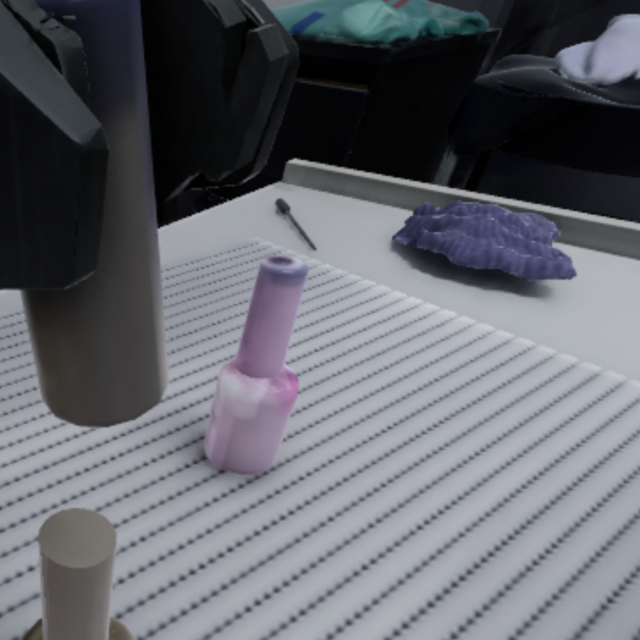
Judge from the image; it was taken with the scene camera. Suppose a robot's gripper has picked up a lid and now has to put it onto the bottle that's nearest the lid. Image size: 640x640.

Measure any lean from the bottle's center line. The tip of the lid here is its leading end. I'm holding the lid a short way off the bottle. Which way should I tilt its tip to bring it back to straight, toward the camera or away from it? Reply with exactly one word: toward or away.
toward
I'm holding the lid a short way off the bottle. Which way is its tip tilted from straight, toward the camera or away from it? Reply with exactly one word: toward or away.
away
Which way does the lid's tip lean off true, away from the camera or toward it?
Away
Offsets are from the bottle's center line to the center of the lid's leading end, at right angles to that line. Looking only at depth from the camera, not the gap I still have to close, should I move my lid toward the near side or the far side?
Toward the near side.
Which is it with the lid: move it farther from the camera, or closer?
Move it closer to the camera, 2 mm.
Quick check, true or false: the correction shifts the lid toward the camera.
True
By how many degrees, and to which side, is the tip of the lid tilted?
9° to the right
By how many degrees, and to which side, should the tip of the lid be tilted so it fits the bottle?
9° to the left
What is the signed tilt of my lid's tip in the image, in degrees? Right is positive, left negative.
9°
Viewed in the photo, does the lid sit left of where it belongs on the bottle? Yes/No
No
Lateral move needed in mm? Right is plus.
-3 mm
